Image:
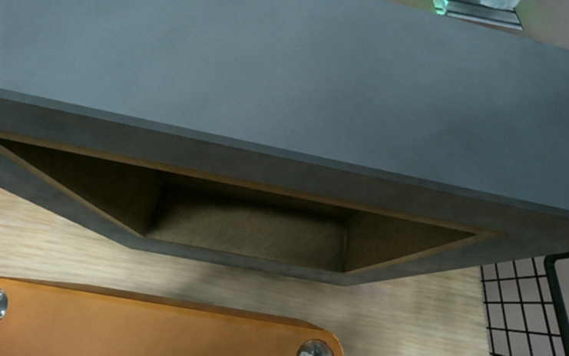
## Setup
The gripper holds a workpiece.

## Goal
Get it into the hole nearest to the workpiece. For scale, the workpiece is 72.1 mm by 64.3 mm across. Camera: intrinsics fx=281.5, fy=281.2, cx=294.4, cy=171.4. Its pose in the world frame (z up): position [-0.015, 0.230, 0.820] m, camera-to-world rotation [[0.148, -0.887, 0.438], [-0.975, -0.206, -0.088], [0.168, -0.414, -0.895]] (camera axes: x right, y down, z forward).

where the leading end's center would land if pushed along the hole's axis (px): [212, 242]
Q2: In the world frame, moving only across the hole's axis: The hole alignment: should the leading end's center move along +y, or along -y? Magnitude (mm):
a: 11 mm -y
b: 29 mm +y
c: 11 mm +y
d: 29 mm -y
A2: a
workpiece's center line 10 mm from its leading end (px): [185, 341]
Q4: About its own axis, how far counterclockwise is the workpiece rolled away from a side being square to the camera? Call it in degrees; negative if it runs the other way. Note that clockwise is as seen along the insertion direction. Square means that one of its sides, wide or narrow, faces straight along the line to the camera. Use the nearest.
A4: 10
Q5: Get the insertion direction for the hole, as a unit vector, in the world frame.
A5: [1.00, 0.00, 0.00]
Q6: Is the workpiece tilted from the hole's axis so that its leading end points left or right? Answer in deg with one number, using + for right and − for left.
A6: 0
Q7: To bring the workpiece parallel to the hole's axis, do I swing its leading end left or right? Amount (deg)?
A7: 0°
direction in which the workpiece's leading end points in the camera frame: [0.15, -0.89, 0.44]
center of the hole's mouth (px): [247, 235]
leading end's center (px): [196, 302]
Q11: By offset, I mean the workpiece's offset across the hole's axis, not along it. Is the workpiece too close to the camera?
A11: No.
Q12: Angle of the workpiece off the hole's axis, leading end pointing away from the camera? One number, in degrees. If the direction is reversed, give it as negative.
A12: 0
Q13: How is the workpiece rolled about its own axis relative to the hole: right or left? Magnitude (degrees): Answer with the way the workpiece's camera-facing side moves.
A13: left, 2°
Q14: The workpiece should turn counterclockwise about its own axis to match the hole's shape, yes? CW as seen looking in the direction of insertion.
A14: no
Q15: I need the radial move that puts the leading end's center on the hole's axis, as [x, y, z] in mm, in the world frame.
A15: [0.0, -11.0, 19.2]
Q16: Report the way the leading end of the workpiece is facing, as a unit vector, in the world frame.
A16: [1.00, 0.00, 0.00]
